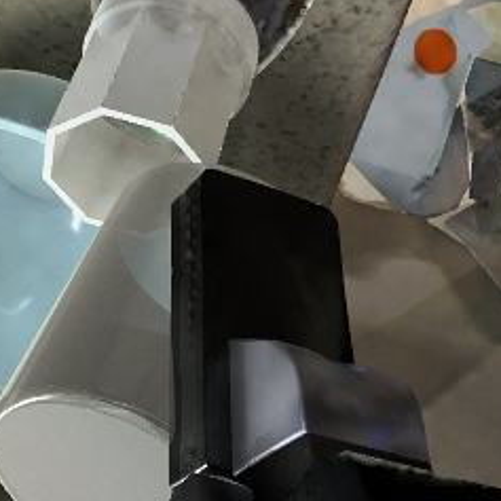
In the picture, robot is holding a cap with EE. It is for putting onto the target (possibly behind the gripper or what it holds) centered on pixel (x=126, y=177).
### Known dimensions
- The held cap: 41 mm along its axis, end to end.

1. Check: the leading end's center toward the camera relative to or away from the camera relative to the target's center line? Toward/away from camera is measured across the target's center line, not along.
Toward

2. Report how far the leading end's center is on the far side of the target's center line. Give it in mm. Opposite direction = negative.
-5.5

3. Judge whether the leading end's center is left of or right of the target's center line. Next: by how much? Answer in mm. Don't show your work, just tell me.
Right, 17.9 mm

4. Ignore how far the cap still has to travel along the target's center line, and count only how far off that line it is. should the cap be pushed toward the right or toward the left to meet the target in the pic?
toward the left

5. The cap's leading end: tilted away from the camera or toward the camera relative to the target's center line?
Away

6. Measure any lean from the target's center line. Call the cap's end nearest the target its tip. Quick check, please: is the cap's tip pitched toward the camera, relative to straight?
No

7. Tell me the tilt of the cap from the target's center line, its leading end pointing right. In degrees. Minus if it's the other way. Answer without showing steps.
9.0

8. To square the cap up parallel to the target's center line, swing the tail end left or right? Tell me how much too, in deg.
Right, 9.0°

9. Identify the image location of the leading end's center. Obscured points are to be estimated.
(220, 258)

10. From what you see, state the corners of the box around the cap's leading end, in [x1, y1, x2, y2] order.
[110, 162, 338, 345]

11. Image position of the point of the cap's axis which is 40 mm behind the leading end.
(111, 489)

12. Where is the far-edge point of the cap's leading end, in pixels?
(193, 330)

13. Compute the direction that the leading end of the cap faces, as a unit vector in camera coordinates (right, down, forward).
[0.34, -0.53, 0.78]

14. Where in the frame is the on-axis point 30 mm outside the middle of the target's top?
(71, 325)

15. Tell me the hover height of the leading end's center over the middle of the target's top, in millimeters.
15.1 mm

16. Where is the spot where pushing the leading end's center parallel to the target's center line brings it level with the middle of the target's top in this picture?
(237, 187)
